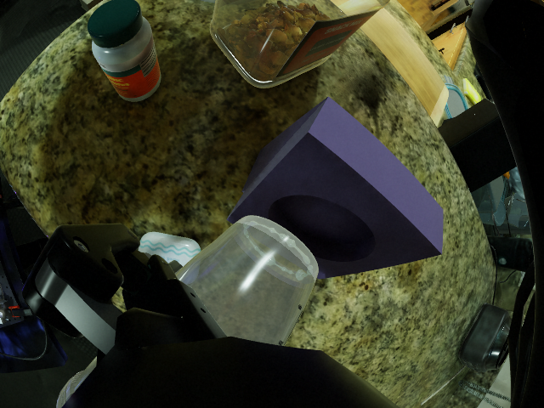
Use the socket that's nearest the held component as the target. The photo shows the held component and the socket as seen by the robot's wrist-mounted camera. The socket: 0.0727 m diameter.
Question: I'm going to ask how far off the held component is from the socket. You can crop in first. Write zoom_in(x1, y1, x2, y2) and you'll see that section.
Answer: zoom_in(190, 158, 440, 408)
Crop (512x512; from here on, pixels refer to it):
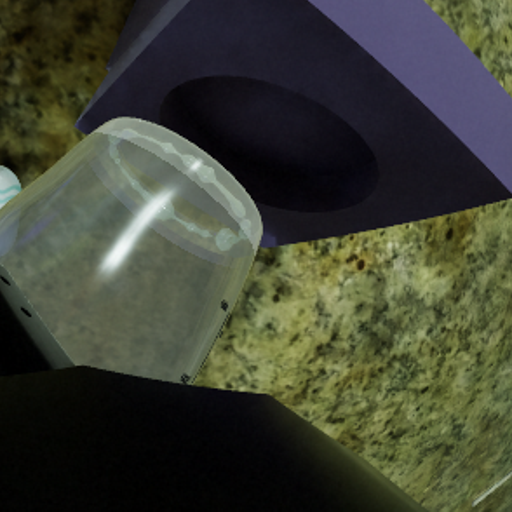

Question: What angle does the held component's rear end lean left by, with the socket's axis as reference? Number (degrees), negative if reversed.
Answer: 11

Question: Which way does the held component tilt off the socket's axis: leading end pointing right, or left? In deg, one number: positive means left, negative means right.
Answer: -11

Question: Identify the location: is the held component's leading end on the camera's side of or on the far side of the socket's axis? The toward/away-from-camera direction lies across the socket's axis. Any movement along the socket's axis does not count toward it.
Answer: far side
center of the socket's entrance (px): [264, 154]
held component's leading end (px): [183, 180]
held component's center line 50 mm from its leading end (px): [95, 294]
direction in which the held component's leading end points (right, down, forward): [0.58, -0.67, 0.47]
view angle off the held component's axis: 69°
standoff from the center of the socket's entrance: 9.6 mm
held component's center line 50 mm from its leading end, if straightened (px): [119, 309]
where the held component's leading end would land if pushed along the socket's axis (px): [194, 158]
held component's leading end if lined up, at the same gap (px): [254, 180]
